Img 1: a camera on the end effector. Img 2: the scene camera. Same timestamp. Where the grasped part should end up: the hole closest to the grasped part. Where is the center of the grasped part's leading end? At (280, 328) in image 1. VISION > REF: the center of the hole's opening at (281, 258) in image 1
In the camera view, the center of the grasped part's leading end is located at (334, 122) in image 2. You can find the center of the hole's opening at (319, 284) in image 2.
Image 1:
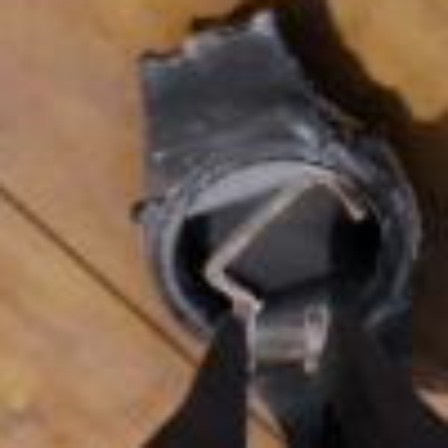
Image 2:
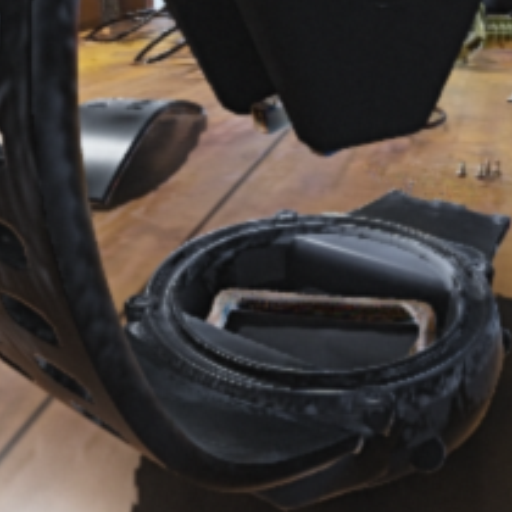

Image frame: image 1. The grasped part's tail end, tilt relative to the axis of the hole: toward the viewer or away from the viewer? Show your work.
Leading end at (280, 328)
10 mm back along its center line: (280, 384)
If it were straight, that would be at (281, 372)
The difference has a component of 12.9 px away from the viewer
At about 5.53 px/mm, that's 12.9 / 5.53 = 2.3 mm
Its tail end leans asin(2.3 / 10) = 13° that way, so its leading end points toward the viewer
=> away

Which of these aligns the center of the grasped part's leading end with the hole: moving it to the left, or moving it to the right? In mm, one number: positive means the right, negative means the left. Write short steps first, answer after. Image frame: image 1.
Leading end at (280, 328), hole at (281, 258)
Gap along the axis ≈ 20.9 mm
Pushed straight in, it lands at (279, 249)
Its miss has a component of 1.2 px to the left
Scale that way ≈ 5.89 px/mm
Offset = 1.2 / 5.89 = 0.2 mm
=> 0.2
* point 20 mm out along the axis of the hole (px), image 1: (282, 334)
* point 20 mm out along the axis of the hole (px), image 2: (322, 132)
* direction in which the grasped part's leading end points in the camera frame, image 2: [0.20, 0.84, 0.51]
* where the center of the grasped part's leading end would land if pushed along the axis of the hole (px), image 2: (330, 279)
